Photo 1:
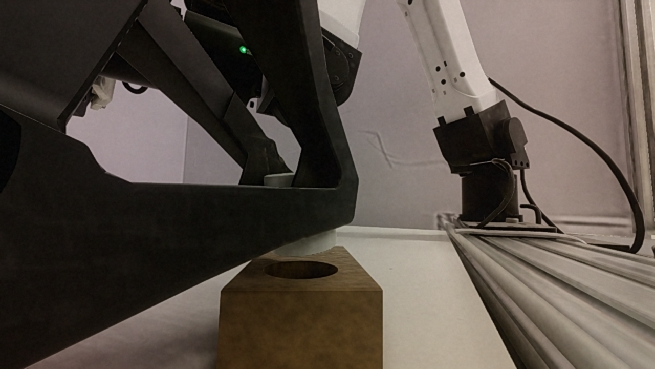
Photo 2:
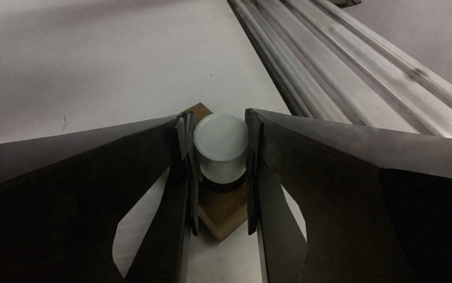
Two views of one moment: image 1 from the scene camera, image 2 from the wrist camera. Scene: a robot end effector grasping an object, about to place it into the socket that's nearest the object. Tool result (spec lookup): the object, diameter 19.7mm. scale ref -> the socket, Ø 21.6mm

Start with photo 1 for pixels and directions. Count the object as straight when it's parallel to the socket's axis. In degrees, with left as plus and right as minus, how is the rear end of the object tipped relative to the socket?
+7°

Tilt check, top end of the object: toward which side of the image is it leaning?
Left

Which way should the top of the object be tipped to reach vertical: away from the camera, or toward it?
away

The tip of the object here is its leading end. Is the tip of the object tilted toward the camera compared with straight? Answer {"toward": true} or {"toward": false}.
{"toward": false}
